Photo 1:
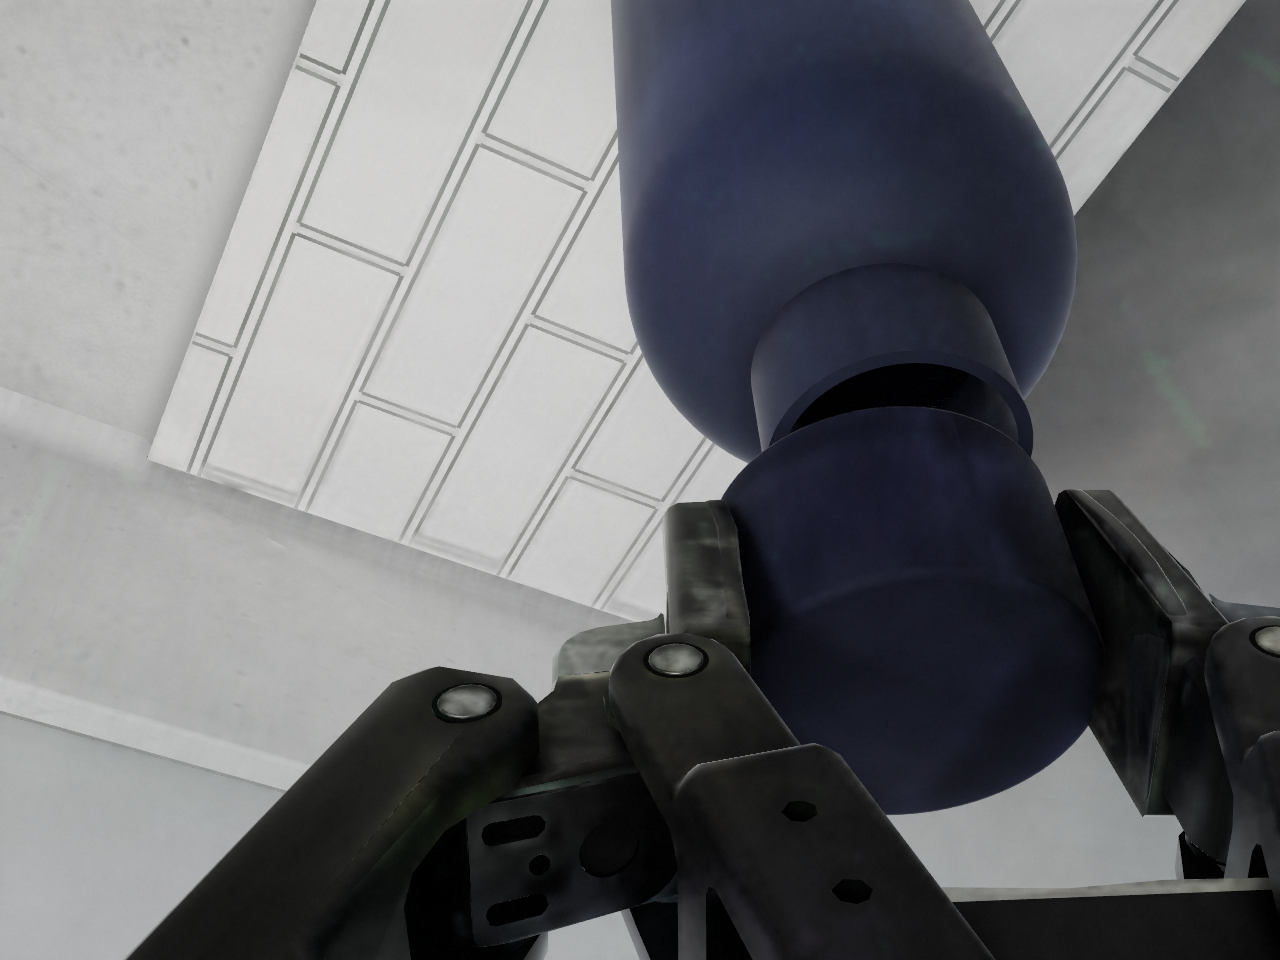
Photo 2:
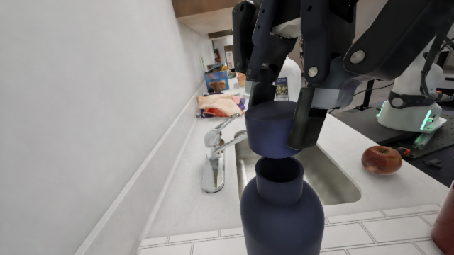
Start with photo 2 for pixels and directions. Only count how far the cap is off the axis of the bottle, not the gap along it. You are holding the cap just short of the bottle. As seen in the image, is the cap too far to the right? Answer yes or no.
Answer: No
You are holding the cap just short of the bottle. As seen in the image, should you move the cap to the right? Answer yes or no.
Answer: Yes
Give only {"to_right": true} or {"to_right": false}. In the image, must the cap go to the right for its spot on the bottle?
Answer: {"to_right": true}
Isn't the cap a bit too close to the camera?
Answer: No
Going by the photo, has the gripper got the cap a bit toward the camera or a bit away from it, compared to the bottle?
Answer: A bit away from the camera, 7 mm.
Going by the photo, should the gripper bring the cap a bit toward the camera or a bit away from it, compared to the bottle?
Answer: A bit toward the camera, 7 mm.
